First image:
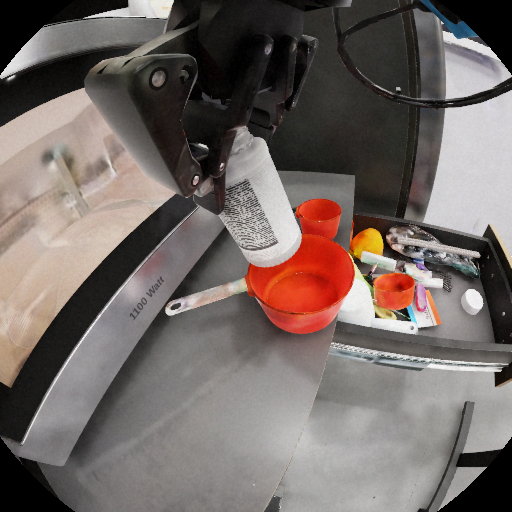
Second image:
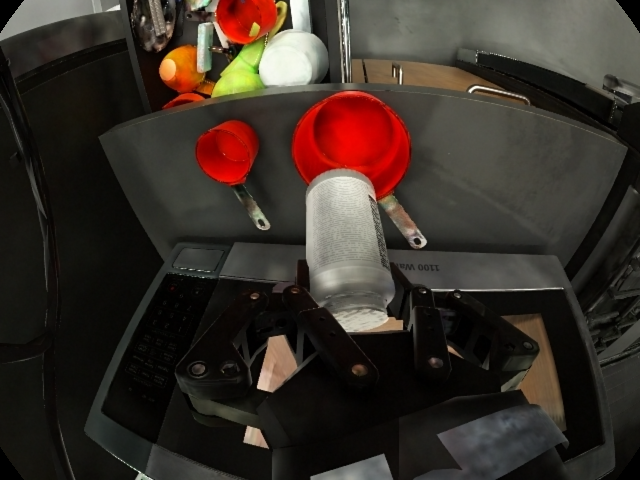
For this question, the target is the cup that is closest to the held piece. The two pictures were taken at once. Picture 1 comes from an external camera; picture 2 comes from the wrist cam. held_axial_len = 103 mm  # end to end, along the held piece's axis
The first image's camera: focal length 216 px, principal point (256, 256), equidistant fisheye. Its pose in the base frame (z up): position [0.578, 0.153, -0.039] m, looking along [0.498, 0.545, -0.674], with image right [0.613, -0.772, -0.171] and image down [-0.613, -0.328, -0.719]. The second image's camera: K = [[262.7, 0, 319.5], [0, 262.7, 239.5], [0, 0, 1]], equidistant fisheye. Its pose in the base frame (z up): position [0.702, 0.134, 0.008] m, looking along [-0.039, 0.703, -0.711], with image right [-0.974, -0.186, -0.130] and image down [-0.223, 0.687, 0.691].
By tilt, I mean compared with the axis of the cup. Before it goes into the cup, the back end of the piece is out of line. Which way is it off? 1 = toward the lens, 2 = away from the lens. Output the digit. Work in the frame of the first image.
1
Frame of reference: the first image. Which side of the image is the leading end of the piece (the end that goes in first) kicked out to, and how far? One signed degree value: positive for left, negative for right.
-13°
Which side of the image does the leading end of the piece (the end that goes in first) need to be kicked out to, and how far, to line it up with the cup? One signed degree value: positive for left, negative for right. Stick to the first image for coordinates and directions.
13°
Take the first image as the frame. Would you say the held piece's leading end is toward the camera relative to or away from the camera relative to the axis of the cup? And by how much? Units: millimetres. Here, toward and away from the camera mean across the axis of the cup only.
Away, 18 mm
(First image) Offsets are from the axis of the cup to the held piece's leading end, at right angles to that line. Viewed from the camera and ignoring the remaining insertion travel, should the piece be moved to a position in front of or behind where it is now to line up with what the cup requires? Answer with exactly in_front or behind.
in_front
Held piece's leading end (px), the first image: (273, 245)
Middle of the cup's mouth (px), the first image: (300, 267)
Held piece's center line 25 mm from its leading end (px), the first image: (263, 224)
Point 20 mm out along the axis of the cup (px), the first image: (299, 250)
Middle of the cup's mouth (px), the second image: (351, 154)
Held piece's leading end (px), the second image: (340, 192)
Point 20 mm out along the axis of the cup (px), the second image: (350, 166)
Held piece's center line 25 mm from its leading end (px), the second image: (342, 216)
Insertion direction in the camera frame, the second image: [0.13, -0.69, 0.71]
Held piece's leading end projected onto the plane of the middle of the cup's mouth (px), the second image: (341, 183)
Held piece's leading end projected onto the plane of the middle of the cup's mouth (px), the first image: (275, 256)
